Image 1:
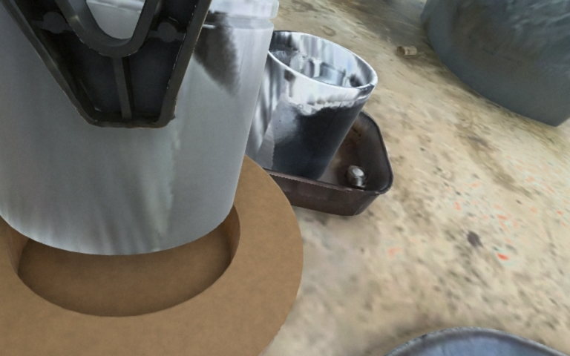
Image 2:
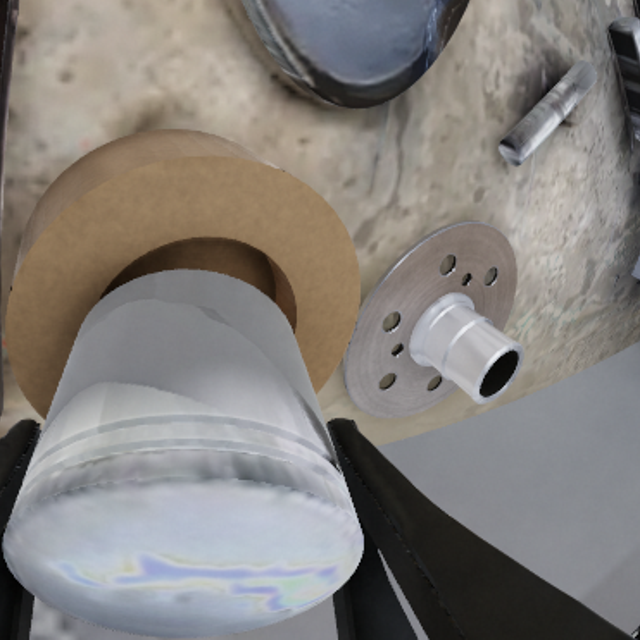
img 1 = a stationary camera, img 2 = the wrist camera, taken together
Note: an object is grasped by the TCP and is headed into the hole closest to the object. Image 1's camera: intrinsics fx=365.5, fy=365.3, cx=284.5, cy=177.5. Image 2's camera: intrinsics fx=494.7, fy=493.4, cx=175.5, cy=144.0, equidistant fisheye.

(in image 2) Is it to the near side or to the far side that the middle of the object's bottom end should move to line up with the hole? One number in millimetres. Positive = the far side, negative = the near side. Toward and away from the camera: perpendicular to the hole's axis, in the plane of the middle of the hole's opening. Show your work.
Image 2: leading end at (185, 369), hole at (197, 339)
Image 1: leading end at (127, 185), hole at (136, 220)
Let g be the gap along the axis, d the offset away from image 2's camera, and s the offset to the right in image 2
s ≈ -5.8 mm
In image 2 it looks 6.0 mm out along the axis: 0.6 g + 0.8 d + 0.03 s = 6.0
In image 1 it looks 9.7 mm out along the axis: 0.65 g - 0.13 d - 0.75 s = 9.7
Solving: g = 8.5 mm, d = 1.3 mm
=> -1.3
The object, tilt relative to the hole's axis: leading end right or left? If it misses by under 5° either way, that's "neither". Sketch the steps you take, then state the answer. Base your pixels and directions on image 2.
Leading end at (185, 369)
50 mm back along its center line: (188, 531)
If it were straight, that would be at (248, 521)
The difference has a component of 58.2 px left
At about 5.61 px/mm, that's 58.2 / 5.61 = 10.4 mm
Its back end leans asin(10.4 / 50) = 12° that way, so its leading end points right
=> Right
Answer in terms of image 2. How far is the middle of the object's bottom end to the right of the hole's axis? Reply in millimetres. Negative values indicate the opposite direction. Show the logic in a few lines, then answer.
Leading end at (185, 369), hole at (197, 339)
Gap along the axis ≈ 8.5 mm
Pushed straight in, it lands at (178, 351)
Its miss has a component of 21.6 px left
Scale that way ≈ 3.71 px/mm
Offset = 21.6 / 3.71 = 5.8 mm
=> -5.8
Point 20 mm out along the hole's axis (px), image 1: (137, 168)
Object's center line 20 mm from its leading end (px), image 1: (130, 119)
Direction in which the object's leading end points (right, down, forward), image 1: [-0.23, 0.85, 0.47]
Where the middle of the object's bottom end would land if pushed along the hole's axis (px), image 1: (127, 205)
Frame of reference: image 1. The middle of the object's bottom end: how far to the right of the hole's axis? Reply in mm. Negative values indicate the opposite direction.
-2.3
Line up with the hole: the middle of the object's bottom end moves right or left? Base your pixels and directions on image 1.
Right
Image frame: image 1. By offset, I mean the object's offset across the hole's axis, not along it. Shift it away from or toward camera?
Toward
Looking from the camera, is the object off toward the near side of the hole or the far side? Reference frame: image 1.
Far side
